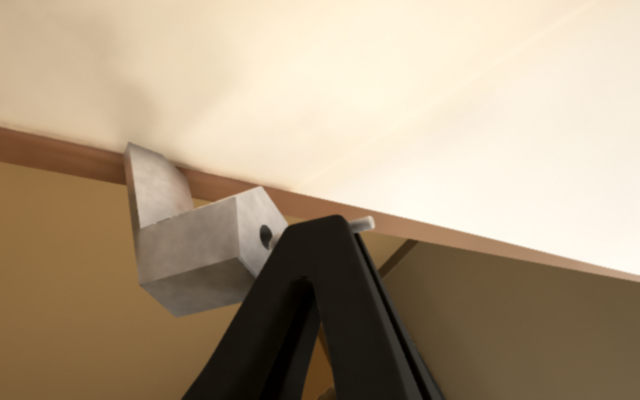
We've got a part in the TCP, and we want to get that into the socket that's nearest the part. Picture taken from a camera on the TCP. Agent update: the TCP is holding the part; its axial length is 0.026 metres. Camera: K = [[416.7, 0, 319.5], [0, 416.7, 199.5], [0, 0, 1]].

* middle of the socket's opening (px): (266, 237)
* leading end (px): (272, 246)
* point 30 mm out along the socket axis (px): (379, 204)
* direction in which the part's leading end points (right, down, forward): [-0.86, 0.24, 0.44]
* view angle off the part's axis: 56°
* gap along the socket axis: 3.2 mm
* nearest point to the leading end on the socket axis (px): (277, 234)
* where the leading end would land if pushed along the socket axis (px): (261, 249)
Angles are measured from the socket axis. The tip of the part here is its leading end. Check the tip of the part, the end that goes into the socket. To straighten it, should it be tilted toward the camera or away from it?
Toward the camera
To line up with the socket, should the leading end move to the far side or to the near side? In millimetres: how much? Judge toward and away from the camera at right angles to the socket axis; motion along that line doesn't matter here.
far side, 4.2 mm
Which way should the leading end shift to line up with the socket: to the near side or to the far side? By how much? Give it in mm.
far side, 4.2 mm
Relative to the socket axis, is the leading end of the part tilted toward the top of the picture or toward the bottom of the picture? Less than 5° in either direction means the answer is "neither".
neither
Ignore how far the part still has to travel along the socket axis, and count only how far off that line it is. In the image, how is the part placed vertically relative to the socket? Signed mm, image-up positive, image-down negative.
-2.6 mm
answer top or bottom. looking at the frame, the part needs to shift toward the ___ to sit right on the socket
top
